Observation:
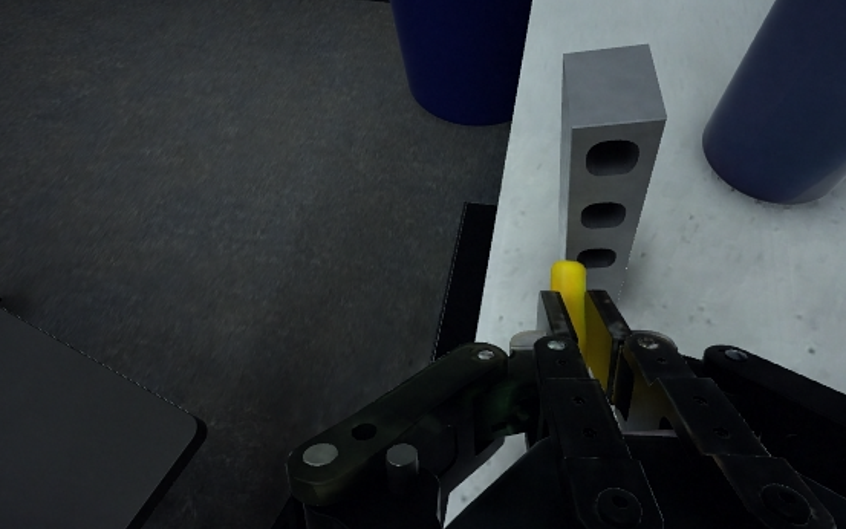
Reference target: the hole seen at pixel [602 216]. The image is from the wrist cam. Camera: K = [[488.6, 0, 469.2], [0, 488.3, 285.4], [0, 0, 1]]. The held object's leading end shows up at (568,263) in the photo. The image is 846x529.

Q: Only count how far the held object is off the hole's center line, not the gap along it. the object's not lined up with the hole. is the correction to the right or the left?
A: to the right
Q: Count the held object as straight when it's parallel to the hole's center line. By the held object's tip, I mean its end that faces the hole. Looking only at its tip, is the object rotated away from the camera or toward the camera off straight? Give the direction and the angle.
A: Toward the camera, 12°
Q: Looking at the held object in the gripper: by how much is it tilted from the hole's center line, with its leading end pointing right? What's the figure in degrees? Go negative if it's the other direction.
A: 6
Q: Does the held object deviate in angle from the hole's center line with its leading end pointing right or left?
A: Right
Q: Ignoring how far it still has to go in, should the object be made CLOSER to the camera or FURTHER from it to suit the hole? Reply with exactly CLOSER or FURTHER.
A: CLOSER
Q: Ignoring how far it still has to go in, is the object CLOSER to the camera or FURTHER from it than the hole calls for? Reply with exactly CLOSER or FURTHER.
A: FURTHER
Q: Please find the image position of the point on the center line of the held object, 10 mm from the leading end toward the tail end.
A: (568,290)
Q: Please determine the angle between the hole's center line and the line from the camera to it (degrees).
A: 55°
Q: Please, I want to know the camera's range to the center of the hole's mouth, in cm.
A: 17.0 cm
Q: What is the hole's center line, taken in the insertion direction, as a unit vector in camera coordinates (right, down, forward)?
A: [0.01, -0.88, 0.48]
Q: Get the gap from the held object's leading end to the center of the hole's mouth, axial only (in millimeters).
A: 6.0 mm
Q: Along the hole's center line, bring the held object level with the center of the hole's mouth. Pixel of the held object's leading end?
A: (567,249)
